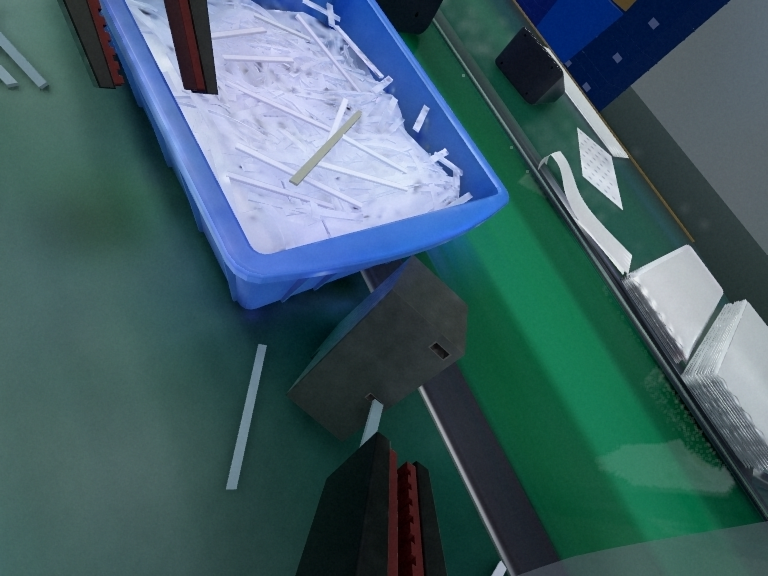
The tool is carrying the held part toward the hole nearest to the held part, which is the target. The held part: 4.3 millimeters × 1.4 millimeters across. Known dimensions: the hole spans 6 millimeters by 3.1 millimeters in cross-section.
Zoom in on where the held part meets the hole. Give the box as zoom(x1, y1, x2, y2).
zoom(330, 360, 430, 460)
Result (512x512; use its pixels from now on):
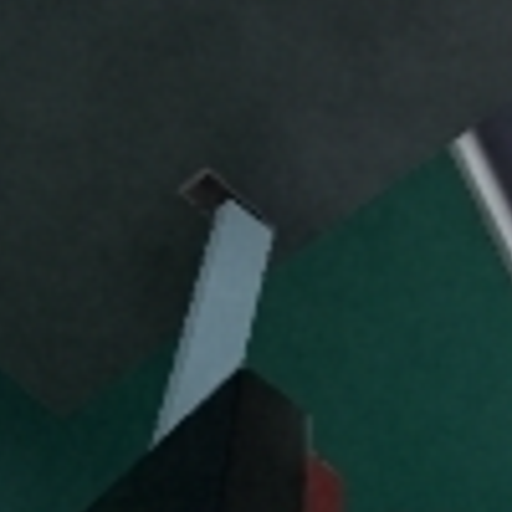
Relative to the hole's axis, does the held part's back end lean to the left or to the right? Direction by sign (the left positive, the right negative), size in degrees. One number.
-5
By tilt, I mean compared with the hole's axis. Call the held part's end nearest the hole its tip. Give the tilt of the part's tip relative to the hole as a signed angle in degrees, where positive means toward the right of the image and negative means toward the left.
-5°
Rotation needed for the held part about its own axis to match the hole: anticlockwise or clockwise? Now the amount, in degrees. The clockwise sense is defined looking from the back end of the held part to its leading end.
Hard to tell from this view: somewhere between 19° clockwise and 11° anticlockwise. I'd look again from closer, or from another side.
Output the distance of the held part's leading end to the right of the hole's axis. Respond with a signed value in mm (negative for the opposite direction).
1.7
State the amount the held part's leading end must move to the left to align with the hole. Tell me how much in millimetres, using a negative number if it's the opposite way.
1.7
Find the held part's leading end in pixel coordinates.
(245, 220)
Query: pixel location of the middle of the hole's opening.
(226, 208)
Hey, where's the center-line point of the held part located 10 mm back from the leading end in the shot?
(217, 330)
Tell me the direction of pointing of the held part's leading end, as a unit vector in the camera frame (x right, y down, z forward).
[0.18, -0.44, 0.88]
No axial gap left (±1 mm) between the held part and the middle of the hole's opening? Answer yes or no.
yes
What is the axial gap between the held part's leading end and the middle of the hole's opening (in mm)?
0.2
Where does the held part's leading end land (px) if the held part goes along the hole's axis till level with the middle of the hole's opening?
(246, 217)
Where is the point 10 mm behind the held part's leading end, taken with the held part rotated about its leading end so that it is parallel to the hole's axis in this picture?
(205, 324)
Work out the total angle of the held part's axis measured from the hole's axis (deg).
5
